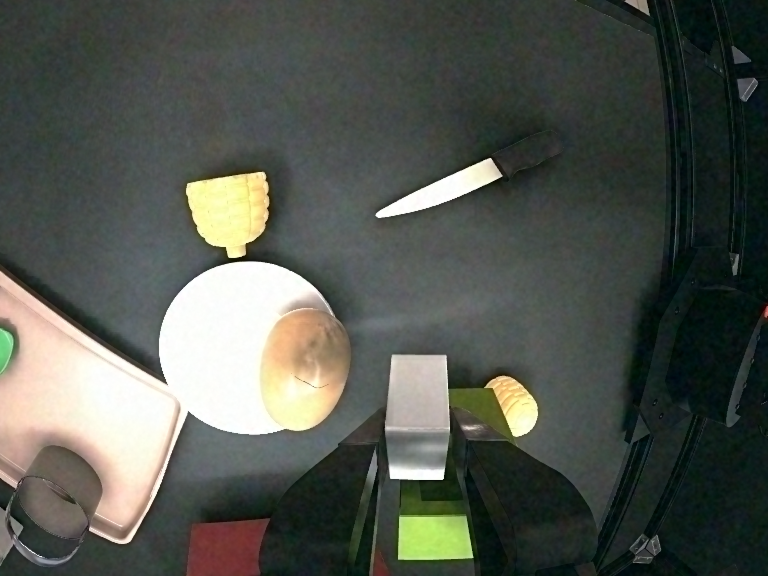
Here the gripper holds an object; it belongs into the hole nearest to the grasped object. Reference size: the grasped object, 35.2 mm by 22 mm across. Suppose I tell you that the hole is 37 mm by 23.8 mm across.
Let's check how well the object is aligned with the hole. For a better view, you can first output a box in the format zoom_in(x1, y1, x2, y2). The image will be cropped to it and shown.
zoom_in(320, 310, 550, 540)
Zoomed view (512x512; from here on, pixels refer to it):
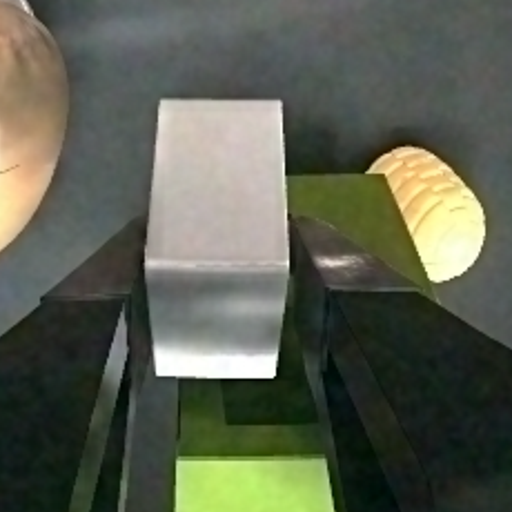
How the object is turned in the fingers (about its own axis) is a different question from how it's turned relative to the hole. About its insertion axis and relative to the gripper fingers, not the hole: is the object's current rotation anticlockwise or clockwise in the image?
clockwise
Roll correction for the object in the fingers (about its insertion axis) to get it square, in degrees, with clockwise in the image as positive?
-2.2°
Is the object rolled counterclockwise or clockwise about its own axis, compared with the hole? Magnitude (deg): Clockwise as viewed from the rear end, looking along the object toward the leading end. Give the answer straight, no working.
2.1° clockwise
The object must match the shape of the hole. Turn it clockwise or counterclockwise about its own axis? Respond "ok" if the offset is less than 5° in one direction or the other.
ok
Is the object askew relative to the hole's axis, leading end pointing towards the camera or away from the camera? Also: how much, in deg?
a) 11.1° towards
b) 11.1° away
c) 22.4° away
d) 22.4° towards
c
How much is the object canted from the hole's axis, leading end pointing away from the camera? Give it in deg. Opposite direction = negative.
22.4
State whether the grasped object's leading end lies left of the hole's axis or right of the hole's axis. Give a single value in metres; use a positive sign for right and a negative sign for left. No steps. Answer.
-0.0129
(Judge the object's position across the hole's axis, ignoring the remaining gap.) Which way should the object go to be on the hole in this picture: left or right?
right
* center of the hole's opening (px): [280, 361]
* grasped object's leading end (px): [217, 297]
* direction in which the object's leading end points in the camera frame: [0.06, 0.82, 0.57]
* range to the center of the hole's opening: 17.4 cm
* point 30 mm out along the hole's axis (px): [292, 235]
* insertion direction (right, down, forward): [0.01, 0.98, 0.22]
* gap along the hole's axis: 0.0164 m
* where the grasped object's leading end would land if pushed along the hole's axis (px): [214, 363]
